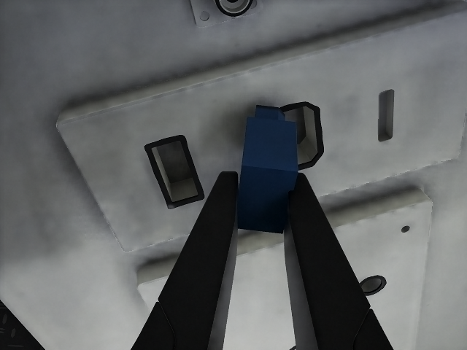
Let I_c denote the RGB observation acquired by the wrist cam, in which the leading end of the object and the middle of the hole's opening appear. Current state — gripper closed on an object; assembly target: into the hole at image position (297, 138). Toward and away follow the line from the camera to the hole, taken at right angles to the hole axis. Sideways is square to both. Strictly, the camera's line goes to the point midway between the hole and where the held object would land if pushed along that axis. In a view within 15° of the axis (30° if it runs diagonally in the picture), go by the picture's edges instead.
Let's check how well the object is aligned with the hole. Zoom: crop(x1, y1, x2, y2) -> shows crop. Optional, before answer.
crop(150, 10, 350, 210)
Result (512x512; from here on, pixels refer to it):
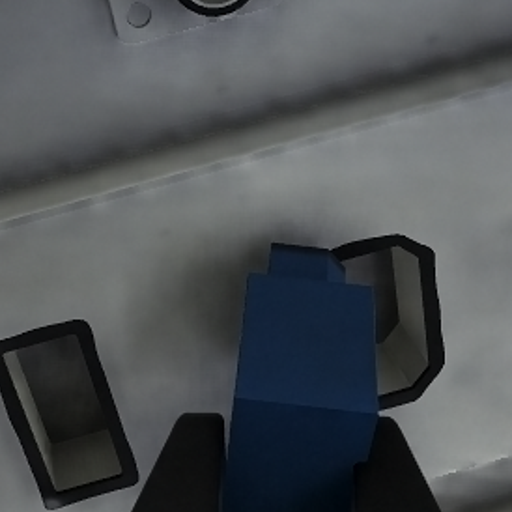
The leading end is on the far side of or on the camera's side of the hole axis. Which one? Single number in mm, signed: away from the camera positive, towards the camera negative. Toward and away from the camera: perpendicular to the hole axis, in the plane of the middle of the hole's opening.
-9.5
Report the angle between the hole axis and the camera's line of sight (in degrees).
35.7°
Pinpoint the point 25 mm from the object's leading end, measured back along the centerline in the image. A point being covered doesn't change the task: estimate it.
[291, 478]
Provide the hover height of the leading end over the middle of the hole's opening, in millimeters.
3.1 mm
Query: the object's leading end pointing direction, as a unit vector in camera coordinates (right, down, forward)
[0.09, -0.68, 0.72]
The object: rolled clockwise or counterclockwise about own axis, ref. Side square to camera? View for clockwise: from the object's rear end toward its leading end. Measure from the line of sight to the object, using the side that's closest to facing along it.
clockwise
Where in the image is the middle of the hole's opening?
[376, 329]
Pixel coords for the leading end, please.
[299, 311]
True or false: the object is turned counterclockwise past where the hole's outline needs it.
False
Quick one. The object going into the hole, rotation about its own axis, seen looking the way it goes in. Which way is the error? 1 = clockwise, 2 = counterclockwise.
1
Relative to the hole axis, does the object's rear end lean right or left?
left
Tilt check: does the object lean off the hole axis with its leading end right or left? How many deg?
right, 17.8°
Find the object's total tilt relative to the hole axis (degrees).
17.8°
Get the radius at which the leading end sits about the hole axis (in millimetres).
11.4 mm
